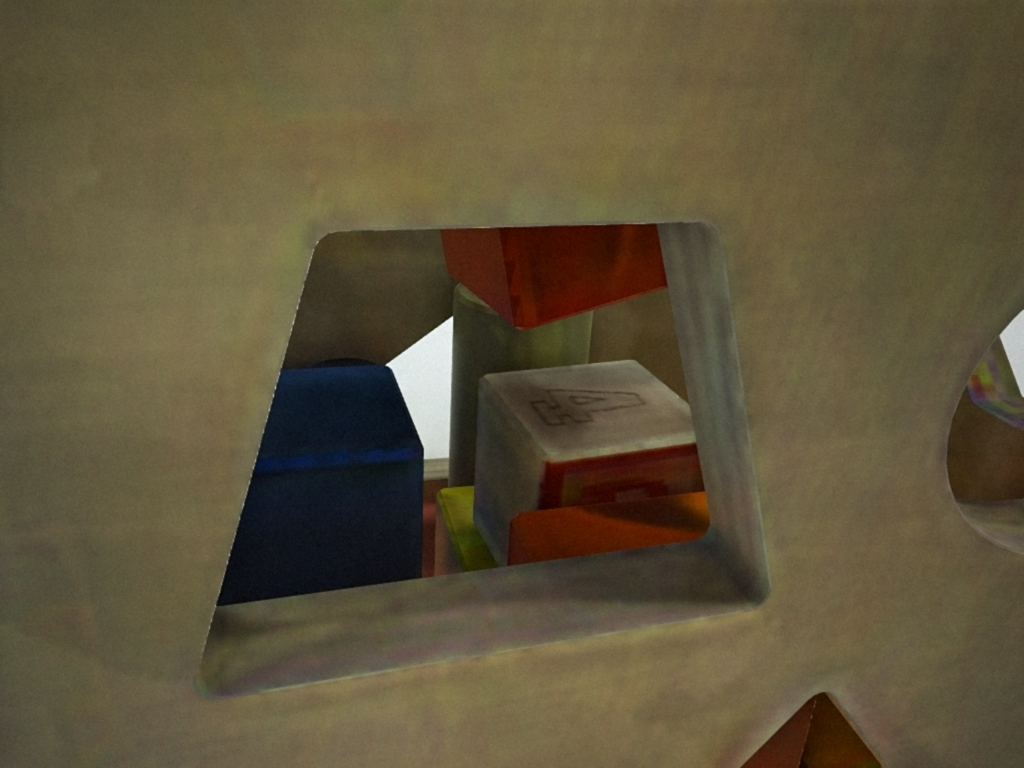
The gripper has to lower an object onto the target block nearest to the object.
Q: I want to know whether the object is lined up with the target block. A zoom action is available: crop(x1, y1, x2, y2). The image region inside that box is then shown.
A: crop(330, 90, 780, 540)
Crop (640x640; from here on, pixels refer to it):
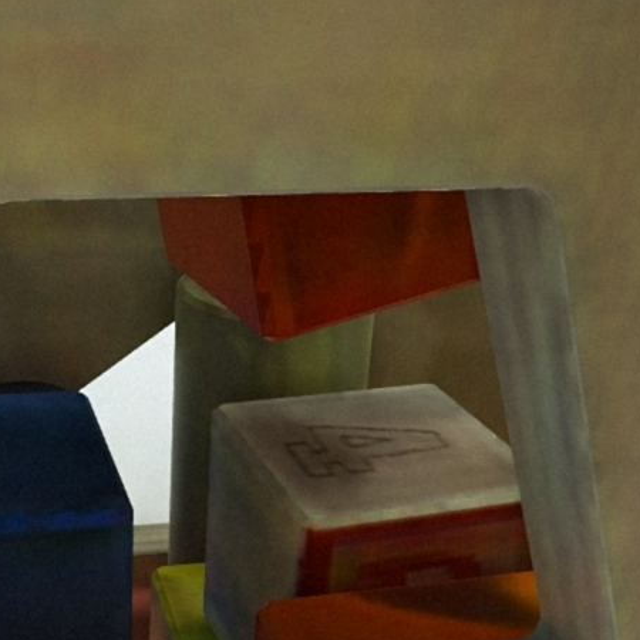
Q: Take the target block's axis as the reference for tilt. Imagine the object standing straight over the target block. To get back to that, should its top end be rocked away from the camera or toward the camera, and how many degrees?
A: Away from the camera, 4 degrees.
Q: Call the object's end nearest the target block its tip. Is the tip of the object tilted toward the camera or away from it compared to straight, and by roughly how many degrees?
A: Away from the camera, 4°
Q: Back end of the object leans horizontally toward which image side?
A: Left
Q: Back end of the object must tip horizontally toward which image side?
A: Right
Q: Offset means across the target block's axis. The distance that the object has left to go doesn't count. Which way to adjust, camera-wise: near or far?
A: Near.
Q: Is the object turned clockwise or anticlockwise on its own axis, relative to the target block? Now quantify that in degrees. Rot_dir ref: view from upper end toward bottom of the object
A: 2° anticlockwise
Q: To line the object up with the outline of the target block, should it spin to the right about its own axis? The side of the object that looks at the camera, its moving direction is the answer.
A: no
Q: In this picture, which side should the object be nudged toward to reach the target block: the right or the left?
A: It should be nudged toward the right.
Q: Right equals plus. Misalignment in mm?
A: -0.7 mm
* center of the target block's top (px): (332, 448)
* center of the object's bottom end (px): (341, 264)
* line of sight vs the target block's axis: 65°
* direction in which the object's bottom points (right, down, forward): [0.14, 0.88, 0.45]
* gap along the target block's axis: 19.7 mm
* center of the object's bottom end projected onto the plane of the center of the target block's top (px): (326, 437)
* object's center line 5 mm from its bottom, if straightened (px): (346, 217)
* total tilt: 12°
